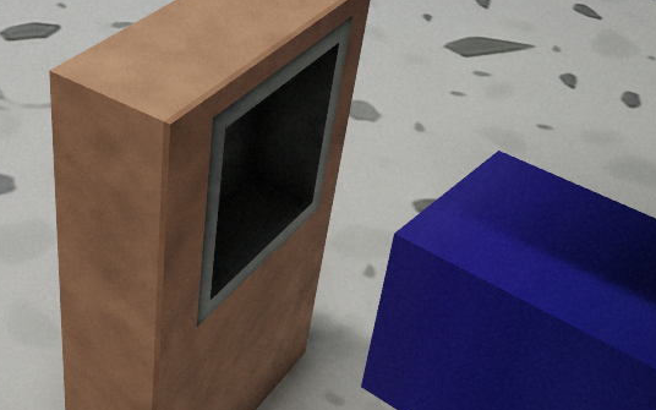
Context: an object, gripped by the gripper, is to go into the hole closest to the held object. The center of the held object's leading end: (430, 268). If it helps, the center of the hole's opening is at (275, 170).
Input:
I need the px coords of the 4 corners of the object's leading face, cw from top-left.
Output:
(394, 233), (498, 150), (457, 295), (360, 387)
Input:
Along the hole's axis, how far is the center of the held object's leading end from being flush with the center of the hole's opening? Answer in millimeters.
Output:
27.9 mm
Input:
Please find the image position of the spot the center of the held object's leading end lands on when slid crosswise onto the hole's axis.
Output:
(434, 241)
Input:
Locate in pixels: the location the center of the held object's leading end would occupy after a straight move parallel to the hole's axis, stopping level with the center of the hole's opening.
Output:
(275, 197)
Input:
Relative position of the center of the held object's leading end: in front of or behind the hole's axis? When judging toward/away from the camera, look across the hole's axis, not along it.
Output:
behind
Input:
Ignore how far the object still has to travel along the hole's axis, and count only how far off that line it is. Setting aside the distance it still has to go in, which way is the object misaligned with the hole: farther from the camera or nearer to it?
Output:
Farther
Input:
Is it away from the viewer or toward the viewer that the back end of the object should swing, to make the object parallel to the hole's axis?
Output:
away
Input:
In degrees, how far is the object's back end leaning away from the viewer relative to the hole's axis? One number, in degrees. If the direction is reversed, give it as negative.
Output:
-6
